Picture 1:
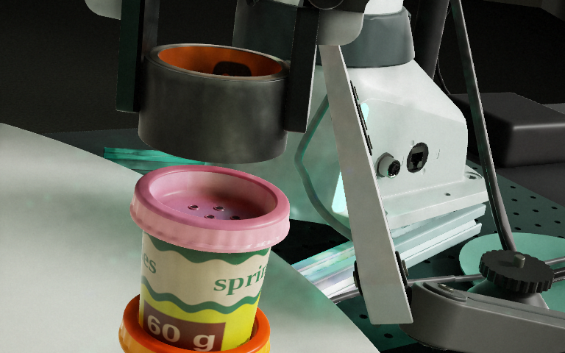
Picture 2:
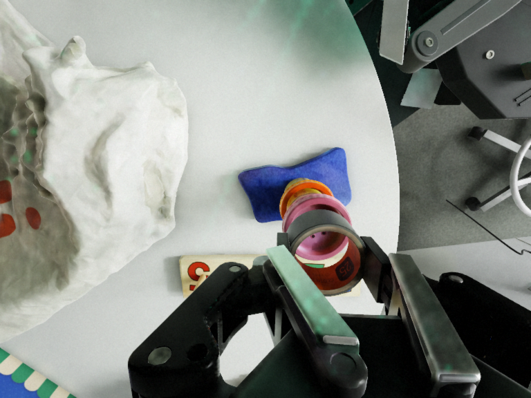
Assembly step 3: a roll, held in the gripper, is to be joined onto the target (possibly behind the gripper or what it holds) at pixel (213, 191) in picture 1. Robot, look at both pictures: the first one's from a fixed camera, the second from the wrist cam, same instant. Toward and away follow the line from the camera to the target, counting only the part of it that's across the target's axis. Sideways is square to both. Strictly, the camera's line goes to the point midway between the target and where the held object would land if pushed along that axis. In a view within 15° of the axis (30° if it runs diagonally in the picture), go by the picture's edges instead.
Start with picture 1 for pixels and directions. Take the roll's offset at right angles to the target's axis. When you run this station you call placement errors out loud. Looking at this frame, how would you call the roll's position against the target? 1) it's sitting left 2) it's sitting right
1
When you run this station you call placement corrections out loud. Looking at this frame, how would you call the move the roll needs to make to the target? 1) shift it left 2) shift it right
2
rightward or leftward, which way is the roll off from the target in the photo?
leftward
